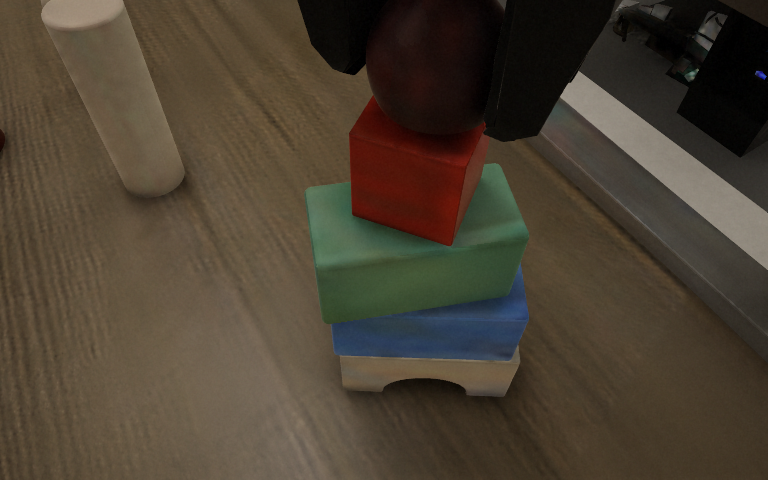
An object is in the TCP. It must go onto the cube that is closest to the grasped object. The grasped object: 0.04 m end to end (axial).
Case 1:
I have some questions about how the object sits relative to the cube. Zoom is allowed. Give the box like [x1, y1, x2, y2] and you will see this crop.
[270, 0, 580, 310]
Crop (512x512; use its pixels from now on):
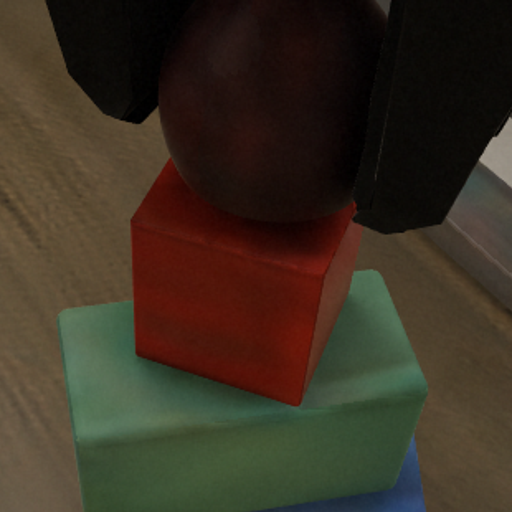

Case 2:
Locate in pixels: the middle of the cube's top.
(258, 187)

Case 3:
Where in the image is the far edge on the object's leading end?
(279, 95)

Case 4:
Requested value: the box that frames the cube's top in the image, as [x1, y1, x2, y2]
[126, 110, 379, 278]

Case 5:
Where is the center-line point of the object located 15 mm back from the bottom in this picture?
(285, 58)

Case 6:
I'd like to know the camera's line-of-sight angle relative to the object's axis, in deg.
53°

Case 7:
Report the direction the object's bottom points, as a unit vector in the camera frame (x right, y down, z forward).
[-0.03, 0.62, 0.79]

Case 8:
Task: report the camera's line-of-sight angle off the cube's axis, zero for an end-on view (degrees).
51°

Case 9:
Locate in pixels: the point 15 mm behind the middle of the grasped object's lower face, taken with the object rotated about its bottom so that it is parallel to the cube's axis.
(284, 57)

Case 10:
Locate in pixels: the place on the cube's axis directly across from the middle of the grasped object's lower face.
(261, 155)

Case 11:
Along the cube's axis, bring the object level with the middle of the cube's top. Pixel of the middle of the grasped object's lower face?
(270, 186)

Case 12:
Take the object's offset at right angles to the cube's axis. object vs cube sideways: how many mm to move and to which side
1.7 mm, left

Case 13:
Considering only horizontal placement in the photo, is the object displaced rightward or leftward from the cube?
It's displaced rightward.
